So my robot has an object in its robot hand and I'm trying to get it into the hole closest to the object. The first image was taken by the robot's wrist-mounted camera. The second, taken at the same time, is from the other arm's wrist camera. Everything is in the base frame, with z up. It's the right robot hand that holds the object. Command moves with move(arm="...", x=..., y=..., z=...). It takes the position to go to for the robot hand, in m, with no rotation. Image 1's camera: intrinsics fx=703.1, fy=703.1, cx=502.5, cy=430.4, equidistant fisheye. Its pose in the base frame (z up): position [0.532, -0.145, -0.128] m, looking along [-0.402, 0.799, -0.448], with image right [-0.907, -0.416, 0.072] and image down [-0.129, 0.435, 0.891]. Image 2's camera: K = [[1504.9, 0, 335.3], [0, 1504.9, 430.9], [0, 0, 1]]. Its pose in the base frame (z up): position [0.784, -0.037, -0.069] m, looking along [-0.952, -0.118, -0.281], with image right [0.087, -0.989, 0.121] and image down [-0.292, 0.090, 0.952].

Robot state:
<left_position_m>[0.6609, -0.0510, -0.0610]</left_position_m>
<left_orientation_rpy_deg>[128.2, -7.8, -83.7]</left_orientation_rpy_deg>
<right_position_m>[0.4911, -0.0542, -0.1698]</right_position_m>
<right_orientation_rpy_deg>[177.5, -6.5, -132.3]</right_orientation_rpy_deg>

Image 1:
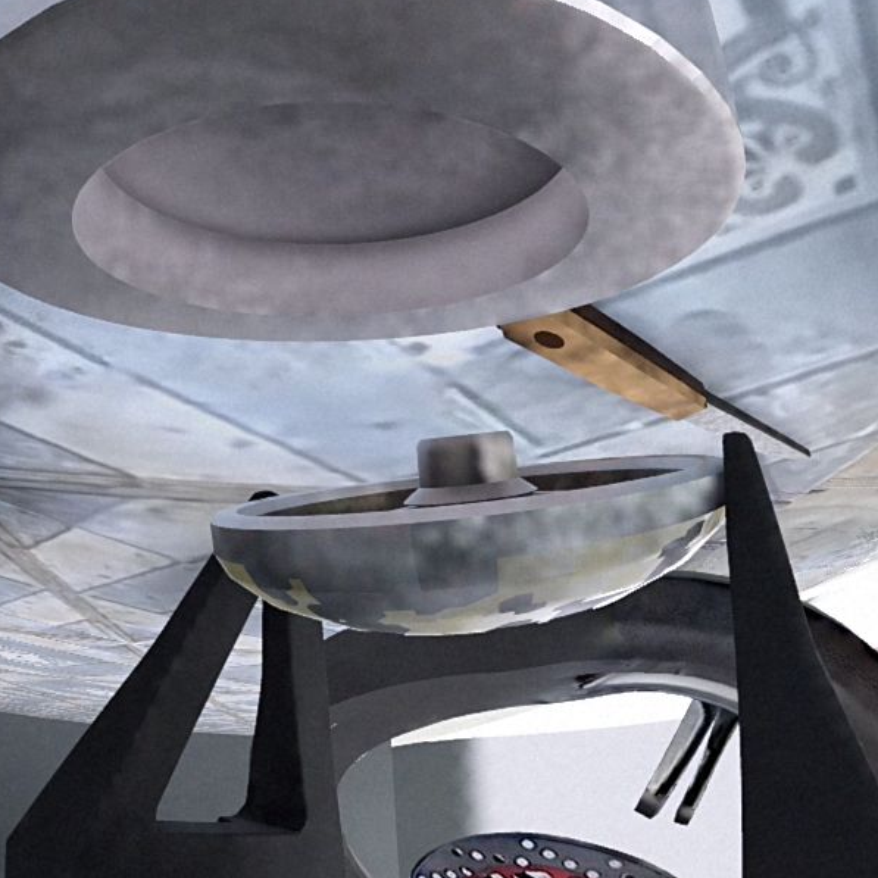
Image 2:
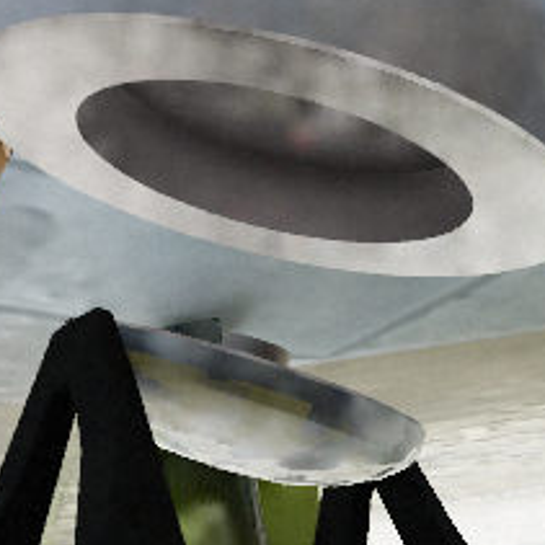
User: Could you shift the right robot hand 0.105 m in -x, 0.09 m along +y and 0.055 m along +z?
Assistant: move(arm="right", x=0.3861, y=0.0358, z=-0.1148)
